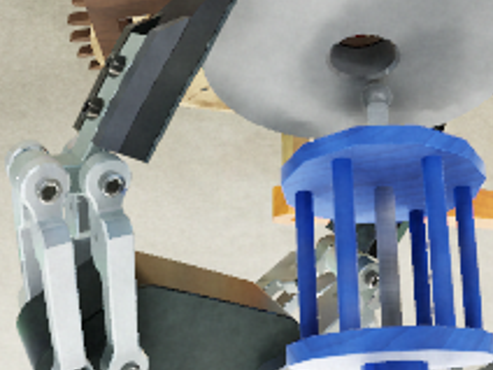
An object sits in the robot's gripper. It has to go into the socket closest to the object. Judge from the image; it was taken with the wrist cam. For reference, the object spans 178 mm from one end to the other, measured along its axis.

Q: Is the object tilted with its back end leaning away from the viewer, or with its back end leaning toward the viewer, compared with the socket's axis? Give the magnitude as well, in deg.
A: away, 6°
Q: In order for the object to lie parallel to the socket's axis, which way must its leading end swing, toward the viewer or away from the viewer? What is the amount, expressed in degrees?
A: away, 6°
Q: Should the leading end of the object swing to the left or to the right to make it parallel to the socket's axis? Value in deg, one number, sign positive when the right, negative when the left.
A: -2
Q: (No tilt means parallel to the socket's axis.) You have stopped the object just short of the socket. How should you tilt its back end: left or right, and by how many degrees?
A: Right, 2°
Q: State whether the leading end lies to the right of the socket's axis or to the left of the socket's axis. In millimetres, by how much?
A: right, 2.2 mm
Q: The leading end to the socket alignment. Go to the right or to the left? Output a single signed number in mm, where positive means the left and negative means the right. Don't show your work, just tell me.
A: +2.2
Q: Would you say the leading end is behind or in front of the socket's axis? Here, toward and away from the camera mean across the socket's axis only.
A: behind
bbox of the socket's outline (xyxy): [328, 35, 398, 79]
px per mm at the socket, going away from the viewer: 2.5
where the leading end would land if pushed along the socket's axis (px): (374, 79)
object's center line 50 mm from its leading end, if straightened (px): (394, 249)
